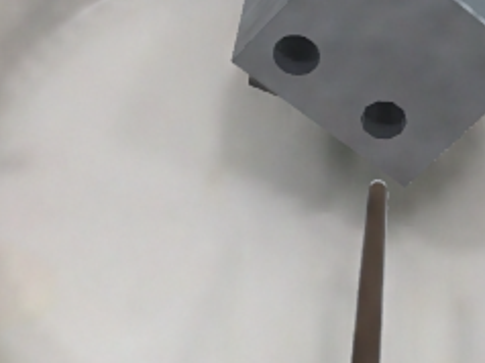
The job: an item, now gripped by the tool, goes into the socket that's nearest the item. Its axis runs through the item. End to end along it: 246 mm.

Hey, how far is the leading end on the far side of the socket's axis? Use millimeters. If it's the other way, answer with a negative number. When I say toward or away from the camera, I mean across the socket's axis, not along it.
1.9

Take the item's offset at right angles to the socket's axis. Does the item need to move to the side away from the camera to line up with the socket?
No

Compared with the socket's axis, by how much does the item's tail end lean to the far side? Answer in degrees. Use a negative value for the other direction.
3

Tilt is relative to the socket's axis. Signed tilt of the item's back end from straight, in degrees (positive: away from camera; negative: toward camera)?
+3°

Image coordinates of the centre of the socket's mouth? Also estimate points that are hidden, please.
(383, 120)

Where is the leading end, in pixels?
(378, 185)

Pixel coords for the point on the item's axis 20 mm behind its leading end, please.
(373, 251)

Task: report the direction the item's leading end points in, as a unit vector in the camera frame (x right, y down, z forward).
[-0.04, -0.71, 0.71]

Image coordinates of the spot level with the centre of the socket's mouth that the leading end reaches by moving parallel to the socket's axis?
(383, 127)
